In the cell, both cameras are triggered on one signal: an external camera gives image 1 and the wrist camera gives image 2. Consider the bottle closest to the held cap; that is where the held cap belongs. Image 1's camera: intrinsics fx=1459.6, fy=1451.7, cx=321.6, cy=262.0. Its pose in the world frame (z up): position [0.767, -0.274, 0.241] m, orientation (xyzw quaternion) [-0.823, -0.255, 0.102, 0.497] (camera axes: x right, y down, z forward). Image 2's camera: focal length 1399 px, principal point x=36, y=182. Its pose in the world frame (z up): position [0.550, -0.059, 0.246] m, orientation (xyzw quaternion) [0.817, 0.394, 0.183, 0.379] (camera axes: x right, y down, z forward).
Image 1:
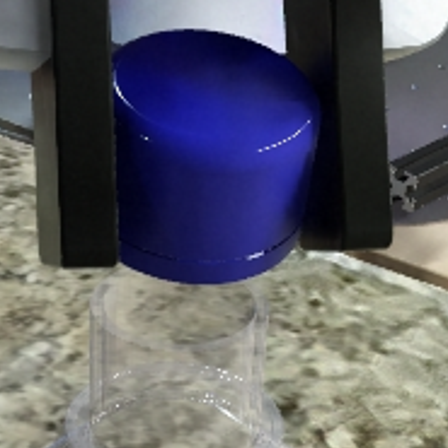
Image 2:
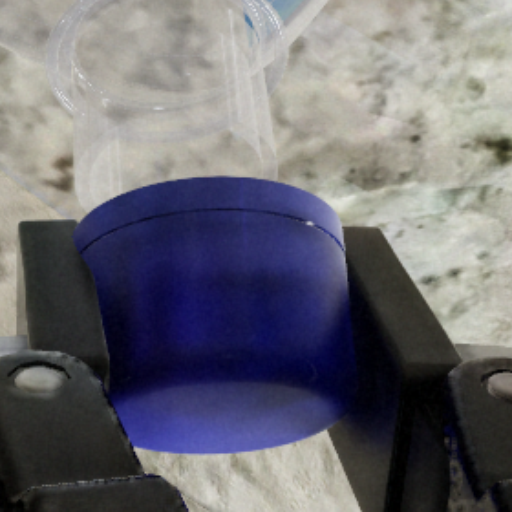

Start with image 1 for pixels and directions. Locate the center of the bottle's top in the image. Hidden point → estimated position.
x=180, y=303
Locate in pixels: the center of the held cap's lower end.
x=191, y=212
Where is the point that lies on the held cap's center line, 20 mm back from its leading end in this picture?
x=207, y=95
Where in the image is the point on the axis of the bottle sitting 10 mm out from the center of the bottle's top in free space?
x=182, y=241
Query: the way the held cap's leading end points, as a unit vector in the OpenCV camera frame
[-0.16, 0.75, 0.64]
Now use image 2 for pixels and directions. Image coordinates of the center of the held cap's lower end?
x=205, y=238
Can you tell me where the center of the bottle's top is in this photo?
x=175, y=180
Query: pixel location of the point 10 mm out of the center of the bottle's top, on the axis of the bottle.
x=181, y=243
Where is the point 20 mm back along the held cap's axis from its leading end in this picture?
x=216, y=402
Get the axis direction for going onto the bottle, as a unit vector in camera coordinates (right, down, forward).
[0.00, -0.76, 0.65]
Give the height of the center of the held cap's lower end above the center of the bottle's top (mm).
12 mm
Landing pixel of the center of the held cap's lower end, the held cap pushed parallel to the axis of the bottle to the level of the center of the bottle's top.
x=197, y=158
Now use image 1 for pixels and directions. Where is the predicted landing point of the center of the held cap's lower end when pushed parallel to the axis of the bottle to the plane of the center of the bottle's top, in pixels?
x=188, y=287
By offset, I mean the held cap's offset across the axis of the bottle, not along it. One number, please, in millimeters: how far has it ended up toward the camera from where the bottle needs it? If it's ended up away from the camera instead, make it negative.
-5 mm
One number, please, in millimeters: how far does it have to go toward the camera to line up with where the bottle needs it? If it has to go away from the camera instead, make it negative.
+5 mm
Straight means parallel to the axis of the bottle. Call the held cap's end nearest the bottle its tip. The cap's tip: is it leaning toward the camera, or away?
away
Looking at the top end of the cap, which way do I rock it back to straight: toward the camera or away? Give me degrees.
Away from the camera, 11.6°
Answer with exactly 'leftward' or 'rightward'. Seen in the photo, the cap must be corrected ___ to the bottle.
leftward
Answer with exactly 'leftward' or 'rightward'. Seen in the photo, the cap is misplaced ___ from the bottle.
rightward
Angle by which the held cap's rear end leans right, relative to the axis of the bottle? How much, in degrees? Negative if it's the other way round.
3.8
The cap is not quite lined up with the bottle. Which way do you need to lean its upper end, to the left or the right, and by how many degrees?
To the left, 3.8°
